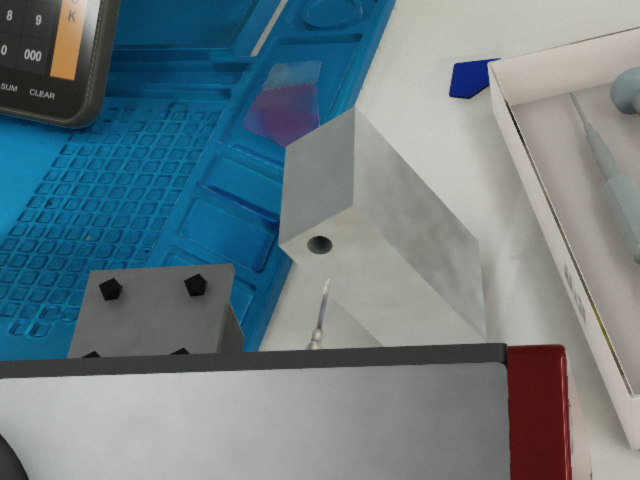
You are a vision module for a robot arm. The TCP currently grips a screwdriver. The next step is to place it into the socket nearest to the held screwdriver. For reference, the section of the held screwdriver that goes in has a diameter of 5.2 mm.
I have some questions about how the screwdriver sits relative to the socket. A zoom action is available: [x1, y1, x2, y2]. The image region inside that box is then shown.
[280, 230, 430, 380]
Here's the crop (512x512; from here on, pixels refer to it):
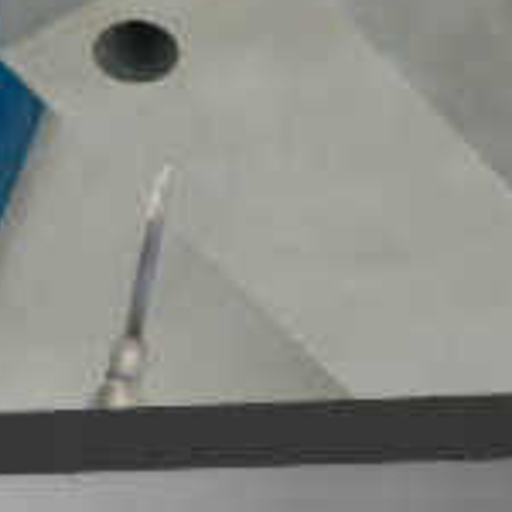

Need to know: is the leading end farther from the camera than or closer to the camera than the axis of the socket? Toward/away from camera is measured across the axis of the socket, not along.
Farther

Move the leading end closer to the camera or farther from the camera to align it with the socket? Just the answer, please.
Closer
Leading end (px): [166, 169]
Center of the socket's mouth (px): [136, 52]
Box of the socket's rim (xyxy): [93, 20, 178, 83]
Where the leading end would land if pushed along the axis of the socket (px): [169, 81]
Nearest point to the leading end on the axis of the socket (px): [132, 139]
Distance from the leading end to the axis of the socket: 4.3 mm
